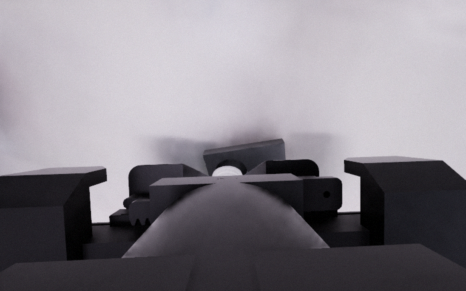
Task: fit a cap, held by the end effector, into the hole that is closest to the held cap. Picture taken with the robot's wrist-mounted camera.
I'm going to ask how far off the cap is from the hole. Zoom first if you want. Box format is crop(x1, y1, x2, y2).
crop(170, 110, 270, 210)
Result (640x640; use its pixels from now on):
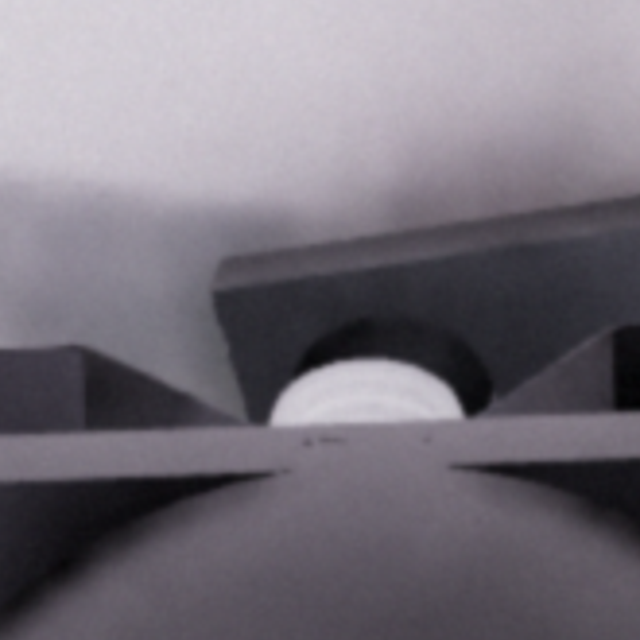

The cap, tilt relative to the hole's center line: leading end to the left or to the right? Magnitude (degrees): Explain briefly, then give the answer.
Leading end at [367, 423]
10 mm back along its center line: [368, 476]
If it were straight, that would be at [361, 463]
The difference has a component of 7.6 px to the right
At about 6.92 px/mm, that's 7.6 / 6.92 = 1.1 mm
Its rear end leans asin(1.1 / 10) = 6° that way, so its leading end points to the left
Answer: Left, 6°

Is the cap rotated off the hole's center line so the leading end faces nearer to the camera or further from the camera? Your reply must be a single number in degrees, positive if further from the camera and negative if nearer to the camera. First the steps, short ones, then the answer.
Leading end at [367, 423]
10 mm back along its center line: [368, 476]
If it were straight, that would be at [361, 463]
The difference has a component of 13.8 px further from the camera
At about 5.61 px/mm, that's 13.8 / 5.61 = 2.5 mm
Its rear end leans asin(2.5 / 10) = 14° that way, so its leading end points nearer to the camera
Answer: -14

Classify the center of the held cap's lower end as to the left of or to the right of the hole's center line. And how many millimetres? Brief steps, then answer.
Leading end at [367, 423], hole at [392, 405]
Gap along the axis ≈ 4.7 mm
Pushed straight in, it lands at [369, 405]
Its miss has a component of 22.4 px to the left
Scale that way ≈ 6.38 px/mm
Offset = 22.4 / 6.38 = 3.5 mm
Answer: Left, 3.5 mm

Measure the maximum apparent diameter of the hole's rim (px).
206 px

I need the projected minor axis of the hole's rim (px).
172 px

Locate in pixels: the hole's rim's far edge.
[382, 488]

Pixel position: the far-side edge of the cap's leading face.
[358, 482]

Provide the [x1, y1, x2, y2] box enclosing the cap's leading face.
[270, 356, 463, 482]

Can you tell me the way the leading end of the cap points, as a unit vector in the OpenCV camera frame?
[-0.04, -0.63, 0.77]

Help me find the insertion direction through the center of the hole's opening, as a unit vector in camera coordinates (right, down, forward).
[0.05, -0.41, 0.91]

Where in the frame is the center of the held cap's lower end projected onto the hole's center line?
[390, 423]
